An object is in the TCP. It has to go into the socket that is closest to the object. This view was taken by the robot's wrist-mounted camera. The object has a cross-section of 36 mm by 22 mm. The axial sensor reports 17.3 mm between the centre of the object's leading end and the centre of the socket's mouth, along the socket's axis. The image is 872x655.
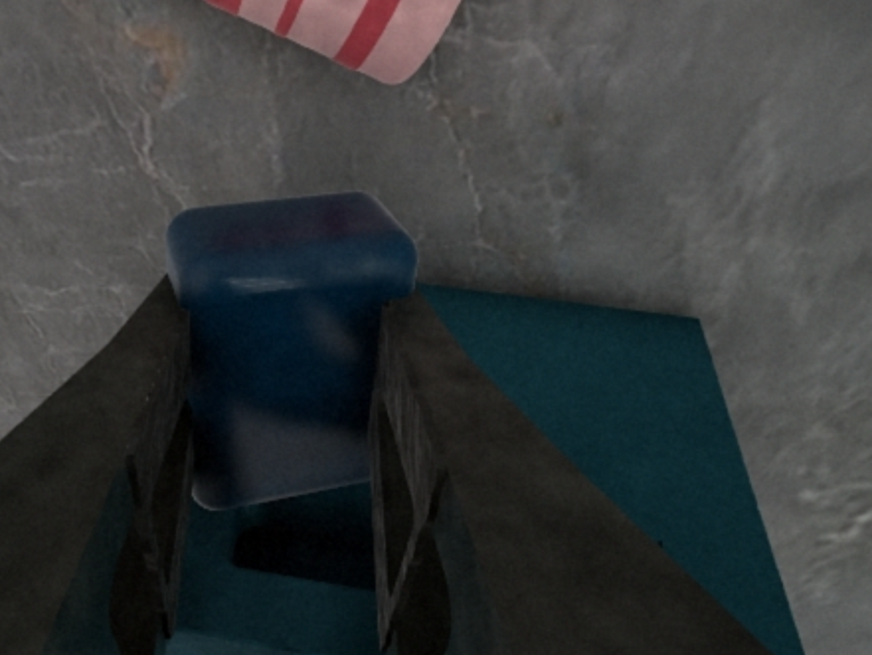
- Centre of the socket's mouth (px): (318, 522)
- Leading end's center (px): (281, 461)
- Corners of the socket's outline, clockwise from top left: (237, 456), (415, 484), (411, 597), (213, 562)
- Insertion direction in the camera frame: [0.00, 0.71, 0.71]
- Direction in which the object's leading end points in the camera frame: [-0.01, 0.86, 0.51]
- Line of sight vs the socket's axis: 27 degrees
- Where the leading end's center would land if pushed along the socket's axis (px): (279, 507)
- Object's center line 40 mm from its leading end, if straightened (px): (286, 316)

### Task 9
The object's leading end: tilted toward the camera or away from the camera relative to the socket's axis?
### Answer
Toward

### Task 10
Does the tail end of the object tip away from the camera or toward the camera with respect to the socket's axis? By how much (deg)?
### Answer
Away, 14 degrees

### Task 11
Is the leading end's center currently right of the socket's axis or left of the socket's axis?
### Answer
Left

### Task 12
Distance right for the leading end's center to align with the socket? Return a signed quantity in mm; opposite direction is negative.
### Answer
7.9

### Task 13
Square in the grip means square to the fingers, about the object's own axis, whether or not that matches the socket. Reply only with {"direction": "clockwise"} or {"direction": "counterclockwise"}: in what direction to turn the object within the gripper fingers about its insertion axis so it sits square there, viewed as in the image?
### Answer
{"direction": "clockwise"}

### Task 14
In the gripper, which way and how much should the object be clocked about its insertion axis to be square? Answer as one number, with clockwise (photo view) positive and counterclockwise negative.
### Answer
18°

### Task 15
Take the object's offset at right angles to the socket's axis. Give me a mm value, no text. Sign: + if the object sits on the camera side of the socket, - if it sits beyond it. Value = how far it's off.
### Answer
-2.3

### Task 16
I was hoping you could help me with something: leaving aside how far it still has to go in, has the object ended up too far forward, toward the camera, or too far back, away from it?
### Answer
back

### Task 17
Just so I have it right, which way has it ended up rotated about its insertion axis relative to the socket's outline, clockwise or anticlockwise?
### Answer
Anticlockwise

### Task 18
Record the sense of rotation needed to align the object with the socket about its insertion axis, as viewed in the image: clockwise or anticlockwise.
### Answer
clockwise

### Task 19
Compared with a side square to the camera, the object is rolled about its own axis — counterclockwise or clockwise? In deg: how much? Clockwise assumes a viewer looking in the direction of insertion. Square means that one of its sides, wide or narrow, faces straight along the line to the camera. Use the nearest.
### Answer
Counterclockwise, 18 degrees
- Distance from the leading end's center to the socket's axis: 8.2 mm
